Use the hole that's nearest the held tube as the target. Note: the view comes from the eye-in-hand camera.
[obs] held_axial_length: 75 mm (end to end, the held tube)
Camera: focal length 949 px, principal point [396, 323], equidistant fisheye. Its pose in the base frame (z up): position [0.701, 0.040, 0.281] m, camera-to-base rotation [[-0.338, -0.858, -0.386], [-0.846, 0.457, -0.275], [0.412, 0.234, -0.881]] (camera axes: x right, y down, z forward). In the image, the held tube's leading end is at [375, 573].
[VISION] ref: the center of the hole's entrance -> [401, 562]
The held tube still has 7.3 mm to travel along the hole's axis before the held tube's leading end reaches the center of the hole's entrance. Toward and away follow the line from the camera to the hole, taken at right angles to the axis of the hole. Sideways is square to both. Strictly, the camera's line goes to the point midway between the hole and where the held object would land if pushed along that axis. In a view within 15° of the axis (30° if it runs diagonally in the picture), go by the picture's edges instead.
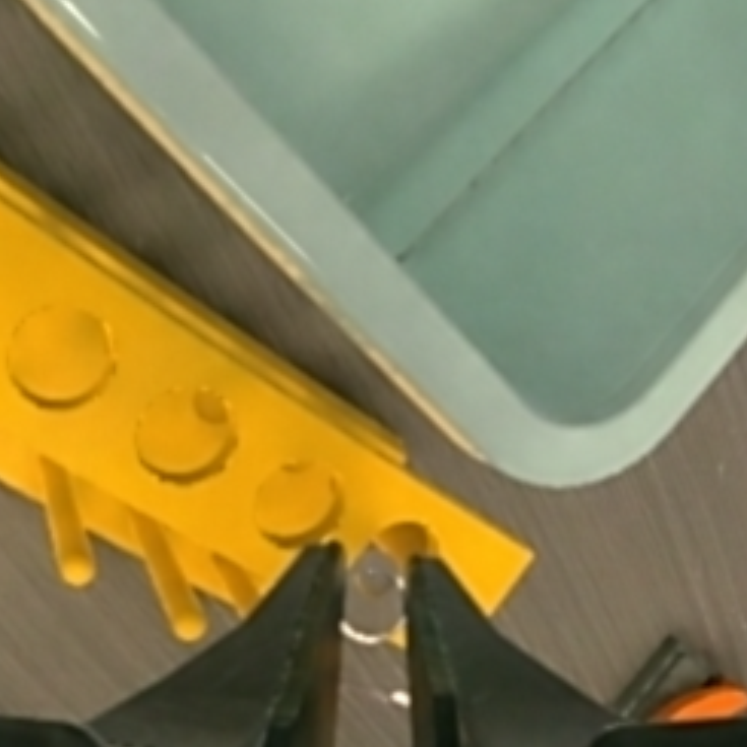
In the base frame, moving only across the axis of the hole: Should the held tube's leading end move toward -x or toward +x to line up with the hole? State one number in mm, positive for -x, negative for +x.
6.5

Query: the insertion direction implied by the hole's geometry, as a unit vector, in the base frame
[0.00, 0.00, -1.00]

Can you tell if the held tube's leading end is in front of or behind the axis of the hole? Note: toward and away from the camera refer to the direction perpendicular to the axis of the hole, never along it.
in front

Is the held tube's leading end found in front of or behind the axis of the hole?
in front

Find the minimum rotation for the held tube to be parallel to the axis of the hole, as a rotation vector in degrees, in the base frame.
[10, -33, 0]

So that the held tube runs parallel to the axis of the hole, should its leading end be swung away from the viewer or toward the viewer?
toward

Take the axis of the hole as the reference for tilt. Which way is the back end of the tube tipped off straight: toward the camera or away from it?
The back end is tipped toward the camera.

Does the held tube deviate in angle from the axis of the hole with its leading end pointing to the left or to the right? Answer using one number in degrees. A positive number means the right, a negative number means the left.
2

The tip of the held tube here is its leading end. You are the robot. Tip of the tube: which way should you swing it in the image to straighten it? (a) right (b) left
b

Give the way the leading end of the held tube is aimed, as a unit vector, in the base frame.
[-0.54, -0.17, -0.82]
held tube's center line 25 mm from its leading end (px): [374, 581]
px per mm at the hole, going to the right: 4.1
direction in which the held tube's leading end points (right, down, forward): [-0.02, 0.20, 0.98]
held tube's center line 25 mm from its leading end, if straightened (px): [422, 626]
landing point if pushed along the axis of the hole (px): [363, 559]
